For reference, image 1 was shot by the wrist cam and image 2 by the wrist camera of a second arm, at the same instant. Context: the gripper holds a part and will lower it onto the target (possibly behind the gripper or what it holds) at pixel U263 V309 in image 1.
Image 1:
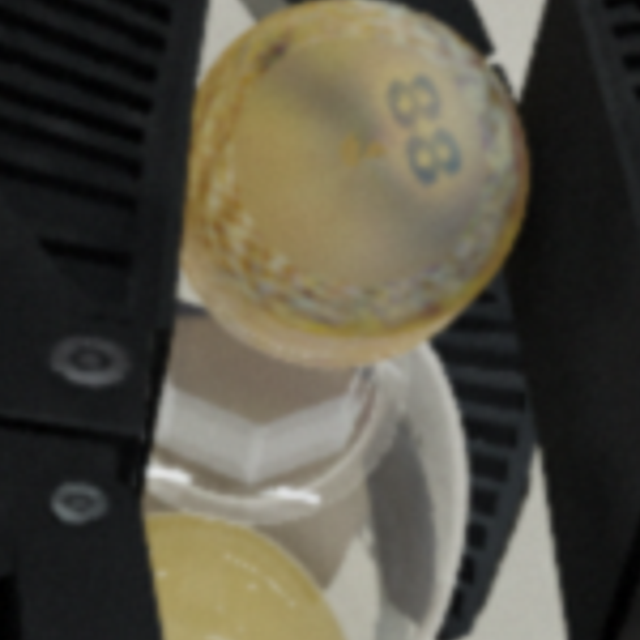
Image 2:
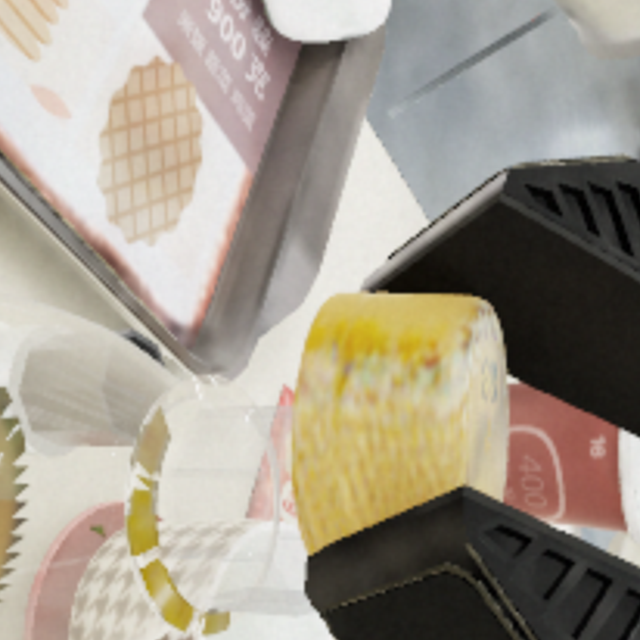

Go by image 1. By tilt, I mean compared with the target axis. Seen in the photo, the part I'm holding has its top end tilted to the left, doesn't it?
No
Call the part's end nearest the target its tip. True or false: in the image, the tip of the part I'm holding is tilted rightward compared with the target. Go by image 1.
False
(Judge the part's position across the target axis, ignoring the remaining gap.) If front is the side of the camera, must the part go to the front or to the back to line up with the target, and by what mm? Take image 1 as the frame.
To the front, 9.5 mm.
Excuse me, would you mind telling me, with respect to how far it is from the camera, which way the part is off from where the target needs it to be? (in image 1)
Too far from the camera
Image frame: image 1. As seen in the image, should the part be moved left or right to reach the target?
Left
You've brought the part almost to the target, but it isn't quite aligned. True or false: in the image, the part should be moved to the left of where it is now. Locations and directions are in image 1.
True
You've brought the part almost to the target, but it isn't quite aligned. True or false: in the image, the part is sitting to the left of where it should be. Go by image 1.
False
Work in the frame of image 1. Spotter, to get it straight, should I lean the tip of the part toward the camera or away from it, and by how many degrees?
Toward the camera, 11°
